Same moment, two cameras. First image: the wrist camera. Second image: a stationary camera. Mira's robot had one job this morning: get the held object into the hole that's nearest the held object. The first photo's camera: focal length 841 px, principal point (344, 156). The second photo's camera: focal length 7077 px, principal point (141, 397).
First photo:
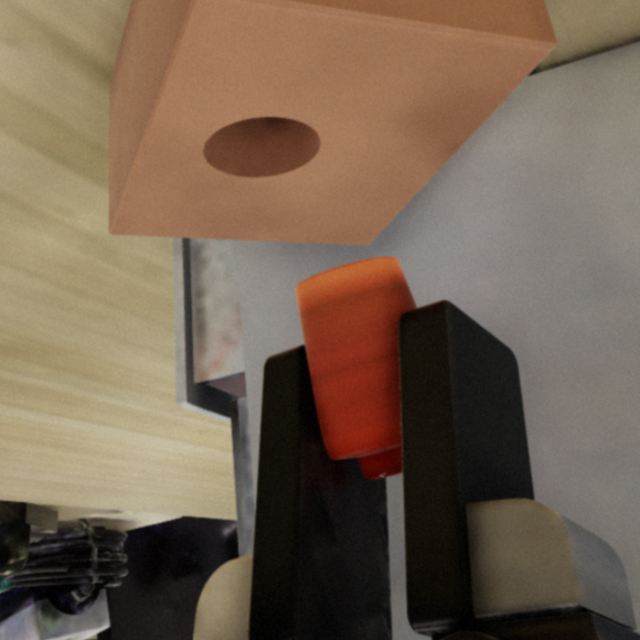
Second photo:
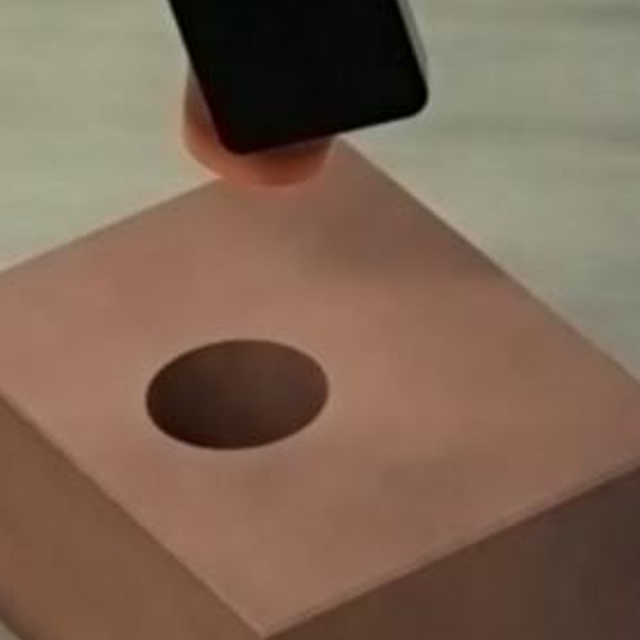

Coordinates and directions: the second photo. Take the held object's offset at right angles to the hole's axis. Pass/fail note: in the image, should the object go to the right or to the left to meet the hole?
To the left
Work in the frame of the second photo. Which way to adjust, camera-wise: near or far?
Near.
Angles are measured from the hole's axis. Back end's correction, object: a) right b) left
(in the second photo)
b
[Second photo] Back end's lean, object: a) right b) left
a
